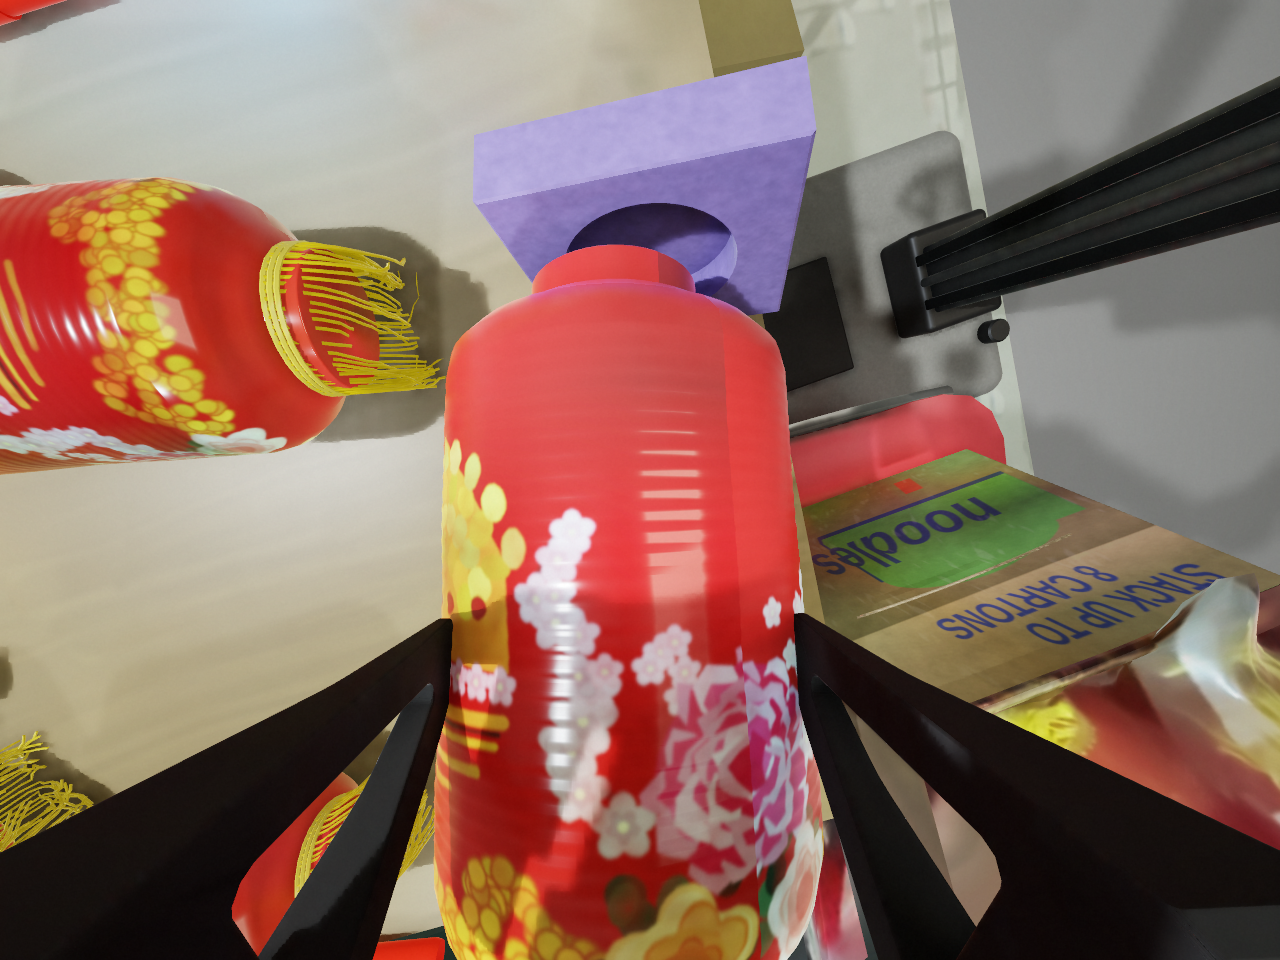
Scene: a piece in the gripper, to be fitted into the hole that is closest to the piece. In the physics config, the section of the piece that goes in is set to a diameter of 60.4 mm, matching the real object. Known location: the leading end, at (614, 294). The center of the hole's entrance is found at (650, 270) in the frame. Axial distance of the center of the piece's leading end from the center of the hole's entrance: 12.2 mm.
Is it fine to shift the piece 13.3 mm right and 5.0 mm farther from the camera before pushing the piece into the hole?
No. Tilt the piece's back end 3° closer to the camera, pivoting on its leading end. Then make that move, and guide it straight in.
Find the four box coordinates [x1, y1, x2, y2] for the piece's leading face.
[531, 242, 694, 331]
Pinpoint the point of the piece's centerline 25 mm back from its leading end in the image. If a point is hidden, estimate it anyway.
(616, 363)
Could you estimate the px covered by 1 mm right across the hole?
2.7
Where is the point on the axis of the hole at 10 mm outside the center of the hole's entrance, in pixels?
(652, 295)
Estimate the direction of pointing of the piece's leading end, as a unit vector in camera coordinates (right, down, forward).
[-0.04, -0.99, 0.13]
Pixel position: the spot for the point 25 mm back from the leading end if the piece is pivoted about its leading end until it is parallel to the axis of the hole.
(617, 361)
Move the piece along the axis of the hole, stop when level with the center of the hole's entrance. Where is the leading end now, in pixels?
(613, 263)
